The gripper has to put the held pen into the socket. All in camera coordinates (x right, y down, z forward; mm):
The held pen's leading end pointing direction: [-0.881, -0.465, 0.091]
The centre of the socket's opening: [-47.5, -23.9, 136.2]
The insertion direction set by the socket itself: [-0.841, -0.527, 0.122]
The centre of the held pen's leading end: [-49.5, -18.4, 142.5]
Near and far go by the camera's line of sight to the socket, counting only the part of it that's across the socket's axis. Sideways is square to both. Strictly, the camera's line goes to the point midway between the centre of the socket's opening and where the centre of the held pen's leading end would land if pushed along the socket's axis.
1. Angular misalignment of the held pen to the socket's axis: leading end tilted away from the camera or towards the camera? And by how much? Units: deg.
2 degrees towards
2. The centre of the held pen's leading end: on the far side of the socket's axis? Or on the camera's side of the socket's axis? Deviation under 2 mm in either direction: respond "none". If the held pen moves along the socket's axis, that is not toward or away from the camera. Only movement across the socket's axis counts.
far side
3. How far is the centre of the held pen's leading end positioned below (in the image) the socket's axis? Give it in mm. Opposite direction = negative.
5.3
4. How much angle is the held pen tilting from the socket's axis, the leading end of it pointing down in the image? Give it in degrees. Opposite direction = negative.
4
